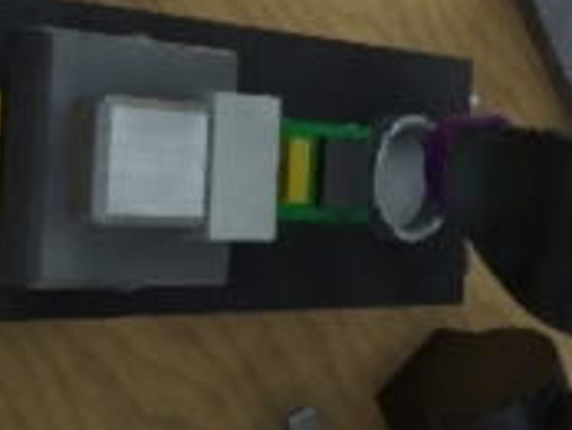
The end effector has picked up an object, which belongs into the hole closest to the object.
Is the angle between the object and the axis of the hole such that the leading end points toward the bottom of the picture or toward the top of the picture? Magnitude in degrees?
down, 1°

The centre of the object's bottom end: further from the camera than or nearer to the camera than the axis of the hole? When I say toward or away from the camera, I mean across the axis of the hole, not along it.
further

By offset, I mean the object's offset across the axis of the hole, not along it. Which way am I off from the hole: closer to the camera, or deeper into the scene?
Deeper into the scene.

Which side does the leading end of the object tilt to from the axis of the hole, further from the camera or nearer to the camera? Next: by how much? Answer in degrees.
further, 1°

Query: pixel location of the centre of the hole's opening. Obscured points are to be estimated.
(415, 178)

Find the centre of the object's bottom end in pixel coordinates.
(453, 165)

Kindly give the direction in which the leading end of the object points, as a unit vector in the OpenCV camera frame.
[-0.70, 0.02, 0.72]

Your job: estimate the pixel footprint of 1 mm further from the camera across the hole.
3.5

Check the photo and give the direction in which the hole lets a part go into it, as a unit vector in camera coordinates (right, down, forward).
[-0.71, 0.01, 0.70]

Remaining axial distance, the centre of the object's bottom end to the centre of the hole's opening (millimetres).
6.8 mm

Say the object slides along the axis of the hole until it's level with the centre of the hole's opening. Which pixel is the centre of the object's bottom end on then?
(423, 164)

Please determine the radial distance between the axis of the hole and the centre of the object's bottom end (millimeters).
3.4 mm
